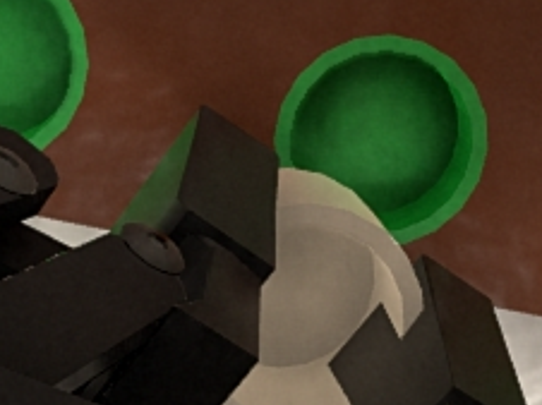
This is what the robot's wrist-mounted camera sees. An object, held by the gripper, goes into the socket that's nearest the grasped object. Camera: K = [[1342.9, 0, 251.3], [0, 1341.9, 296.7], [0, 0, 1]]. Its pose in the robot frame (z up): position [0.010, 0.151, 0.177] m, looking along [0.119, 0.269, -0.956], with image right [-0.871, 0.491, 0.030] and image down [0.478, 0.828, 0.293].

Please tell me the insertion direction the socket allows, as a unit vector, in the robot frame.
[0.00, 0.00, -1.00]
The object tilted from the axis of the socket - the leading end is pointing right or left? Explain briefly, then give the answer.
Leading end at (280, 273)
10 mm back along its center line: (295, 308)
If it were straight, that would be at (286, 309)
The difference has a component of 8.5 px right
At about 12.79 px/mm, that's 8.5 / 12.79 = 0.7 mm
Its rear end leans asin(0.7 / 10) = 4° that way, so its leading end points left
Answer: left
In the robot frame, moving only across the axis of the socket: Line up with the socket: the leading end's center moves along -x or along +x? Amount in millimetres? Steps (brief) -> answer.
Move right ≈ 12.1 mm, along [-0.87, 0.49, 0.00]
Move down in the image ≈ -5.6 mm, along [0.49, 0.87, 0.00]
x: 12.1 × -0.87 + -5.6 × 0.49 = -13.3 mm
Answer: -x, 13.3 mm
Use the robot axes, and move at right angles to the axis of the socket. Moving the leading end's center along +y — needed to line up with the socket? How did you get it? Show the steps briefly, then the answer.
Move right ≈ 12.1 mm, along [-0.87, 0.49, 0.00]
Move down in the image ≈ -5.6 mm, along [0.49, 0.87, 0.00]
y: 12.1 × 0.49 + -5.6 × 0.87 = 1.1 mm
Answer: yes
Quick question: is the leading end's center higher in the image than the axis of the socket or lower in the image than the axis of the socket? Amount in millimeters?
lower, 5.6 mm
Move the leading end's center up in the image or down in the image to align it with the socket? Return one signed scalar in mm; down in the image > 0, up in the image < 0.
-5.6
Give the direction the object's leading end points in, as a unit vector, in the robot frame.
[0.06, -0.03, -1.00]
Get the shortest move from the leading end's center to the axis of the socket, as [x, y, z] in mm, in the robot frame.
[-13.3, 1.1, 0.0]
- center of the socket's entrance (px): (381, 143)
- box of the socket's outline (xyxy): [289, 50, 472, 232]
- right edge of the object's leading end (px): (389, 270)
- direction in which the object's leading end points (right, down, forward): [-0.10, -0.29, 0.95]
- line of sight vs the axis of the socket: 13°
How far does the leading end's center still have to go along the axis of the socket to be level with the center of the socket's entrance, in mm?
Hard to tell when looking along the axis: roughly 25 to 40 mm. A side view would help.
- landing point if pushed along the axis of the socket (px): (266, 196)
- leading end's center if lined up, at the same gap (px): (424, 208)
